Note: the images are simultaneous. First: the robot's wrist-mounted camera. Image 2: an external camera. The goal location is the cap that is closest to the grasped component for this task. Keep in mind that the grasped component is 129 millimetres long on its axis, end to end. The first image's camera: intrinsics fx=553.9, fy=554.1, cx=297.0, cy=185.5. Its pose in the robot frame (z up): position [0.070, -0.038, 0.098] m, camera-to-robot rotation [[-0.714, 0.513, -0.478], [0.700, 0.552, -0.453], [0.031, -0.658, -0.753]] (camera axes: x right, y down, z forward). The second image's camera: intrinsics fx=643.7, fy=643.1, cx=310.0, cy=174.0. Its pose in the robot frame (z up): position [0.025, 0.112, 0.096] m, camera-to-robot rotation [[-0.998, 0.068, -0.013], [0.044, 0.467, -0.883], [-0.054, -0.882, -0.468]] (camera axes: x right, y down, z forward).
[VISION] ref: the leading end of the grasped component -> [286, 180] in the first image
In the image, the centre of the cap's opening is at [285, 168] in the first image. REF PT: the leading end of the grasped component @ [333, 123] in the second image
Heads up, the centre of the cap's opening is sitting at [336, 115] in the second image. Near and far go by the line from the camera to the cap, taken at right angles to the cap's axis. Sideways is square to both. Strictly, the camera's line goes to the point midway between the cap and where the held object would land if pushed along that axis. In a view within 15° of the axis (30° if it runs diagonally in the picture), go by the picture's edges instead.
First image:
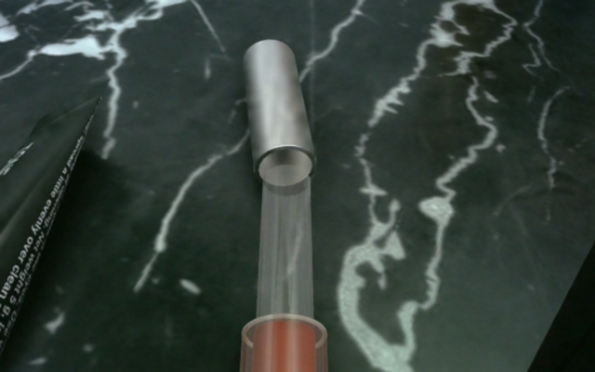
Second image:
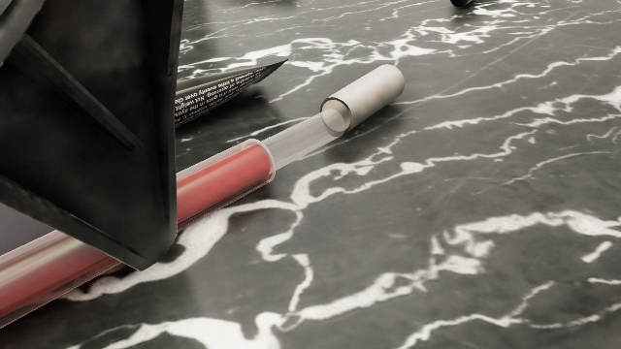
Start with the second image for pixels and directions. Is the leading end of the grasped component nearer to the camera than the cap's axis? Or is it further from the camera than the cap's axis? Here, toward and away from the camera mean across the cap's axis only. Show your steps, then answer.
The second image: leading end at [333, 123], cap at [336, 115]
The first image: leading end at [286, 180], cap at [285, 168]
Let g be the gap along the axis, d the offset away from the second image's camera, and s the offset downward in the second image
s ≈ 1.7 mm
In the second image it looks 2.1 mm out along the axis: 0.64 g + 0.77 d = 2.1
In the first image it looks -0.2 mm across the axis (right is positive): -0.86 d + 0.51 s = -0.2
Solving: g = 1.8 mm, d = 1.2 mm
Final answer: Further
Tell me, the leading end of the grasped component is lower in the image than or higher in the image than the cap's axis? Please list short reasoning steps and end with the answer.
Leading end at [333, 123], cap at [336, 115]
Gap along the axis ≈ 1.8 mm
Pushed straight in, it lands at [336, 121]
Its miss has a component of 4.8 px toward the bottom of the picture
Scale that way ≈ 2.83 px/mm
Offset = 4.8 / 2.83 = 1.7 mm
Final answer: Lower
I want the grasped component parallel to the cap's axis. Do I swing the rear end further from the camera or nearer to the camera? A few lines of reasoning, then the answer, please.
If it were straight, the grasped component would be seen about 40° from end-on
It's seen about 46° from end-on
Its rear end leans 46 - 40 = 6° further from the camera, so its leading end points nearer to the camera
Final answer: Nearer
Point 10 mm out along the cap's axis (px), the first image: [290, 203]
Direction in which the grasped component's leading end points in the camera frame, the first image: [0.00, -0.75, 0.66]
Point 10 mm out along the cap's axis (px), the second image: [320, 125]
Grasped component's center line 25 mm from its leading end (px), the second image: [284, 148]
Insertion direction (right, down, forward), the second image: [0.57, -0.41, 0.71]
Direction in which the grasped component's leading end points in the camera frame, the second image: [0.67, -0.38, 0.64]
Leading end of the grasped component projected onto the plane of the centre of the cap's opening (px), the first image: [285, 174]
